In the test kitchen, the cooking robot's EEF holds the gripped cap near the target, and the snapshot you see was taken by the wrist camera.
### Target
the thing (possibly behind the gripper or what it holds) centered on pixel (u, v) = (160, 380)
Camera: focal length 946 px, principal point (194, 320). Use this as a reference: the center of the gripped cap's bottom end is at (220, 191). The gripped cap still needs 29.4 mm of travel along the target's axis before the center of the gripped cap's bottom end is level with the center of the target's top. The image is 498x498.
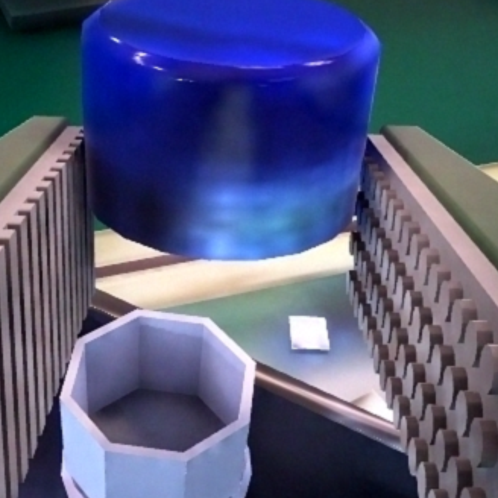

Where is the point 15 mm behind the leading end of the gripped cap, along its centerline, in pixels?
(228, 76)
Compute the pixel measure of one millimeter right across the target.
7.0
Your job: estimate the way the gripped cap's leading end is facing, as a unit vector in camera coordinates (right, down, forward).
[-0.05, 0.82, 0.57]
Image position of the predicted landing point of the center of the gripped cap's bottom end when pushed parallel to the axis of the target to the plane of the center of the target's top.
(206, 345)
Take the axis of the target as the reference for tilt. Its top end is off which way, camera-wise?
Away from the camera.
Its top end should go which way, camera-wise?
Toward the camera.
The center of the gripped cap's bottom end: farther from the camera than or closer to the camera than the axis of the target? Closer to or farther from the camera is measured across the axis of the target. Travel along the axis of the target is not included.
Farther
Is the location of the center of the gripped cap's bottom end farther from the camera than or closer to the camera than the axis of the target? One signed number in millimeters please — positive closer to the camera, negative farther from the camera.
-7.2
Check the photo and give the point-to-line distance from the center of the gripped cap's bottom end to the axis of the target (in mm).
9.6
